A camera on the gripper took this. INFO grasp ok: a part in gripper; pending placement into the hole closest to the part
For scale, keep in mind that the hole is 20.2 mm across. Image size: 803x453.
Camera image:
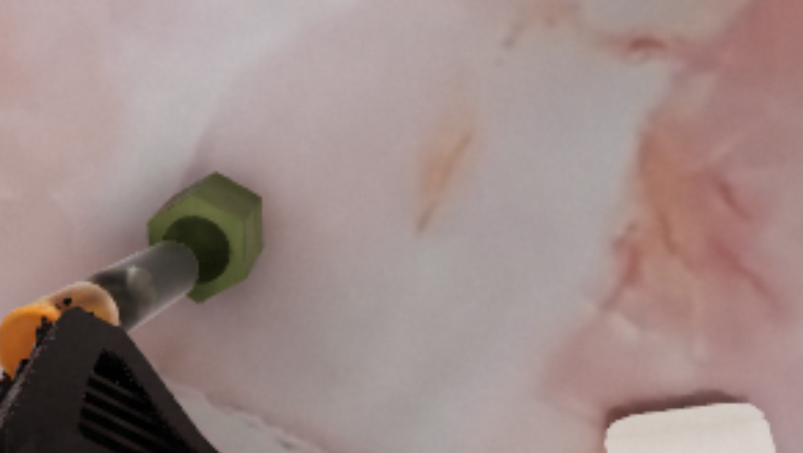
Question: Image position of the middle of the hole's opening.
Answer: (195, 249)
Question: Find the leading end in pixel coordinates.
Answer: (173, 267)
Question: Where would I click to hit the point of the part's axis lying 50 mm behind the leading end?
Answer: (103, 307)
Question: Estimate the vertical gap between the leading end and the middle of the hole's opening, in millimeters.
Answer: 4.0 mm
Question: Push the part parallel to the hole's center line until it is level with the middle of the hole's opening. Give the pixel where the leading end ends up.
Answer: (176, 263)
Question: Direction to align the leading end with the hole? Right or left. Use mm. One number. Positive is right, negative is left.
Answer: 5.5
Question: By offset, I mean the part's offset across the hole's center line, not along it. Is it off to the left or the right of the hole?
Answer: left
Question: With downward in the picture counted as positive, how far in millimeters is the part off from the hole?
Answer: +4.8 mm
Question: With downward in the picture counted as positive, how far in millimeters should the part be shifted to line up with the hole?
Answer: -4.8 mm
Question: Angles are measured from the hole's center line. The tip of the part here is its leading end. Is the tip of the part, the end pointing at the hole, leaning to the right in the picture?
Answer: Yes
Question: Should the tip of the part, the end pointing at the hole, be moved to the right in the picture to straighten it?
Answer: No
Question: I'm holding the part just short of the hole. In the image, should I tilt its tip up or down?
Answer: Up
